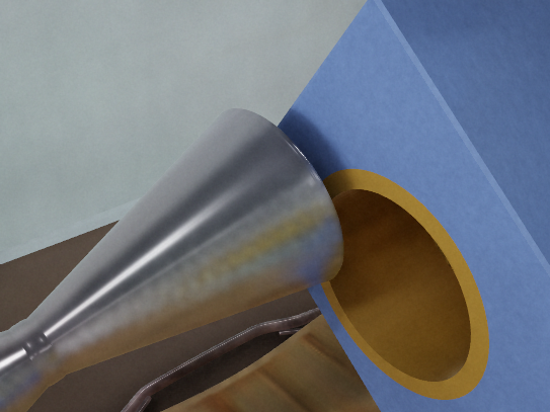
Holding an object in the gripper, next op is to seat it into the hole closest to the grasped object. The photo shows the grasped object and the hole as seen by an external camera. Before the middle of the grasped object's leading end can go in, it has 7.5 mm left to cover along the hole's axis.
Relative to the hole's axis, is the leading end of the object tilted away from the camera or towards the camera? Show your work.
Leading end at (275, 198)
50 mm back along its center line: (96, 314)
If it were straight, that would be at (82, 290)
The difference has a component of 1.6 px away from the camera
At about 1.08 px/mm, that's 1.6 / 1.08 = 1.5 mm
Its rear end leans asin(1.5 / 50) = 2° that way, so its leading end points towards the camera
=> towards
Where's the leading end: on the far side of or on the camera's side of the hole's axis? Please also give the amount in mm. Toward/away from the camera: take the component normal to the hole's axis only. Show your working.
Leading end at (275, 198), hole at (388, 287)
Gap along the axis ≈ 7.5 mm
Pushed straight in, it lands at (299, 186)
Its miss has a component of 30.0 px away from the camera
Scale that way ≈ 2.17 px/mm
Offset = 30.0 / 2.17 = 13.8 mm
=> 13.8 mm to the far side
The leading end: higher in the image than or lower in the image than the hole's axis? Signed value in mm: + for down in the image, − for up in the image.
-31.4
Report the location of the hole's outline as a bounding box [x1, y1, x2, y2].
[320, 189, 470, 380]
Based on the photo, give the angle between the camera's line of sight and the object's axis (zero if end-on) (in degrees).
64
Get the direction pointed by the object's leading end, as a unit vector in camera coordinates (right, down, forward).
[0.72, -0.52, 0.46]
